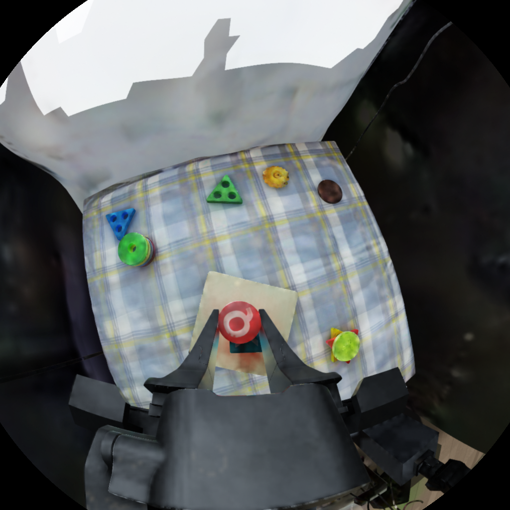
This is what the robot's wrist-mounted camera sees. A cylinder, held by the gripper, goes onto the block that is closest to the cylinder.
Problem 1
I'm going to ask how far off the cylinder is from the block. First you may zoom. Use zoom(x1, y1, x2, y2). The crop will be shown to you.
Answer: zoom(180, 250, 310, 380)
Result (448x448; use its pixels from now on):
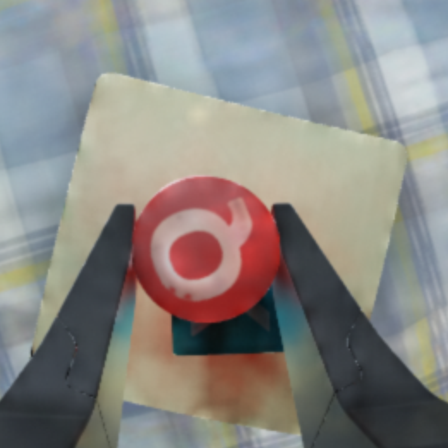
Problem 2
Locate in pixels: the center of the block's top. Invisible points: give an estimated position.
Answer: (230, 299)
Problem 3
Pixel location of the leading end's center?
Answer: (201, 237)
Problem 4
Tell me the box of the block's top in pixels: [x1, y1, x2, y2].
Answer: [169, 238, 290, 357]
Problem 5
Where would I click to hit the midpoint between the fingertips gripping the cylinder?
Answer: (195, 217)
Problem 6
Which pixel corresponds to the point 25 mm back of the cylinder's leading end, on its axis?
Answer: (205, 249)
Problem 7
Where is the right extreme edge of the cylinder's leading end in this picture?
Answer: (264, 237)
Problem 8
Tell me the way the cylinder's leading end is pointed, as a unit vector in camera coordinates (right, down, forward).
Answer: [-0.11, 0.21, 0.97]
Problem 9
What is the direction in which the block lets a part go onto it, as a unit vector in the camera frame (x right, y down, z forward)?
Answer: [-0.11, 0.20, 0.97]
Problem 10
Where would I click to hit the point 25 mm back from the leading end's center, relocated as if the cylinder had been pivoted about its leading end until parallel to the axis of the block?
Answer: (205, 250)
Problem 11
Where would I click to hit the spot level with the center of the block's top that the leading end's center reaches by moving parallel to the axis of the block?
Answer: (201, 236)
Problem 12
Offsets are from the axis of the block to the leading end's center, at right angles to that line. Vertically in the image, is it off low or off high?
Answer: High
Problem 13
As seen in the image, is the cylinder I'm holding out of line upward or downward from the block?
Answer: upward
